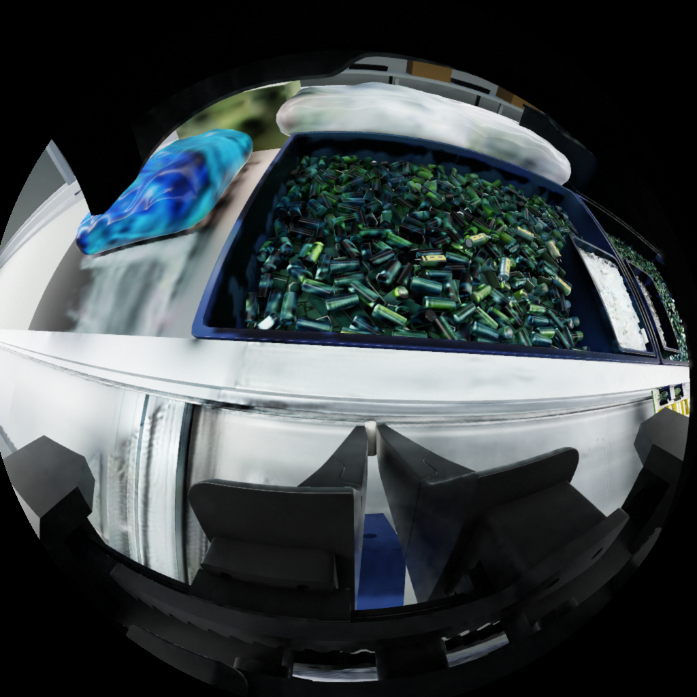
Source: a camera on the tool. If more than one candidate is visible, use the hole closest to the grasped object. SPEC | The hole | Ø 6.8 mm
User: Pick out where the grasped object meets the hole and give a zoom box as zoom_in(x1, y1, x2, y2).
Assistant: zoom_in(270, 360, 460, 550)
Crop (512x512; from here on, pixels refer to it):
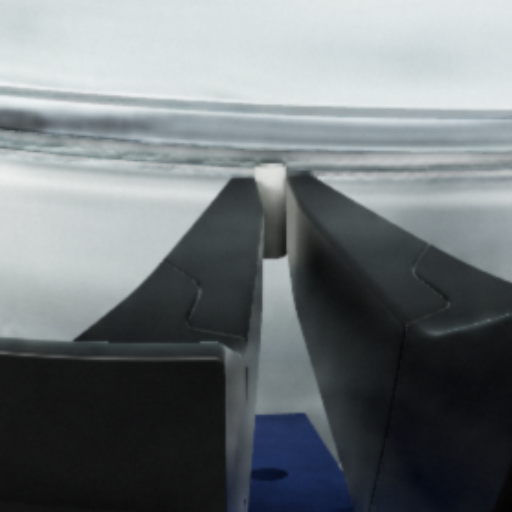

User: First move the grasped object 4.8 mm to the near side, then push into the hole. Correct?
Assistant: Not yet. That move goes the wrong way. Tilt the grasped object's back end 16° to the far side, pivoting on its leading end. Move the grasped object 4.8 mm to the far side. Then guide it straight in.

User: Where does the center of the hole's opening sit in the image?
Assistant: (268, 474)

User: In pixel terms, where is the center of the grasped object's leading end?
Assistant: (271, 255)

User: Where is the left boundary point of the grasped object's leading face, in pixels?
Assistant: (256, 255)

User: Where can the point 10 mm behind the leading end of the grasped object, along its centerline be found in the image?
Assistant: (270, 196)

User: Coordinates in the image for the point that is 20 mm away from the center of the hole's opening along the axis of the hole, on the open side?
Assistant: (268, 367)

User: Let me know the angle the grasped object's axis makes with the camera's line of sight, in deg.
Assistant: 73°

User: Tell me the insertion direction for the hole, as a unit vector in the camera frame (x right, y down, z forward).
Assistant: [0.00, 0.92, -0.39]

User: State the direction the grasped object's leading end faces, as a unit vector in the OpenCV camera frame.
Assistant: [0.03, 0.99, -0.13]

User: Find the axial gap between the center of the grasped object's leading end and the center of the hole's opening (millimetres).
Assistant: 39.8 mm

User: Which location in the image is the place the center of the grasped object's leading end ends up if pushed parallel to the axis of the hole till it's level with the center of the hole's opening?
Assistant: (271, 483)
